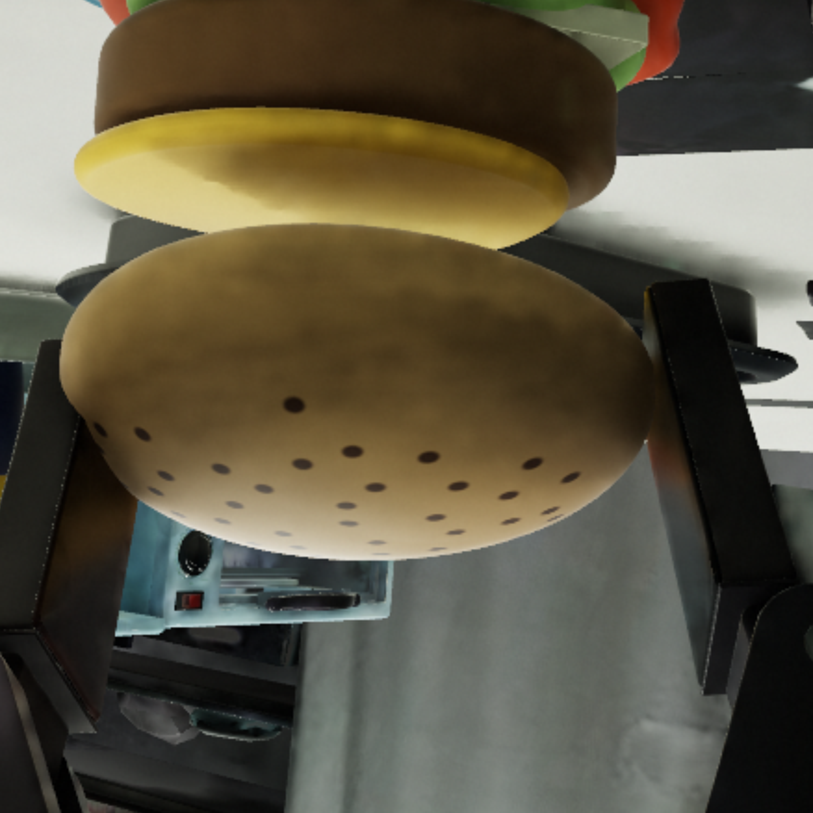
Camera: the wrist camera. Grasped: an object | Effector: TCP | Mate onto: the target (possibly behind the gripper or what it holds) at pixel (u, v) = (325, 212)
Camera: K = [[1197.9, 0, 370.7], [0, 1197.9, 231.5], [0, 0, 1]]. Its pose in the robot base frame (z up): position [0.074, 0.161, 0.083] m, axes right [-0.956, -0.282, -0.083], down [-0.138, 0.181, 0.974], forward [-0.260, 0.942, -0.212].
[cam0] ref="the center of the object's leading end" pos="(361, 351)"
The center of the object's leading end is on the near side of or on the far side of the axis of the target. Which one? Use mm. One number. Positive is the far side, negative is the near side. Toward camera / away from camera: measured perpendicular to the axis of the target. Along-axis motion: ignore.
-10

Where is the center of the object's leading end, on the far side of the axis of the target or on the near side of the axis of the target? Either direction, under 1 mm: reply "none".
near side

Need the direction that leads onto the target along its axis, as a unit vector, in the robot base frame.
[0.00, 0.00, -1.00]

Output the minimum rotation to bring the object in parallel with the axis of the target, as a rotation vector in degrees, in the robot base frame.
[-18, -5, 0]

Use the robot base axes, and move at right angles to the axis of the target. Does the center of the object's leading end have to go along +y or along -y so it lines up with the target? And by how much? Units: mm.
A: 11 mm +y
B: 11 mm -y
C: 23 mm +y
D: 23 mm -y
A

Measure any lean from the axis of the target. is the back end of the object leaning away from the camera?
no

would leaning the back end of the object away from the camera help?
yes

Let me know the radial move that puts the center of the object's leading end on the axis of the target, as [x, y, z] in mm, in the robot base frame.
[3.5, 10.8, 0.0]

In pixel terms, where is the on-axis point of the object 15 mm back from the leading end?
(353, 470)

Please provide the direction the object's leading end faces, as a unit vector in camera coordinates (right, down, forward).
[0.06, -0.85, 0.52]

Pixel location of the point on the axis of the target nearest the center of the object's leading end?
(312, 355)

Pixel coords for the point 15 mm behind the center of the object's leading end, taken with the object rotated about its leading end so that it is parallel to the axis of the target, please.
(351, 478)

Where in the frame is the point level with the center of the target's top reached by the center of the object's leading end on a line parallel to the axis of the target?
(374, 199)
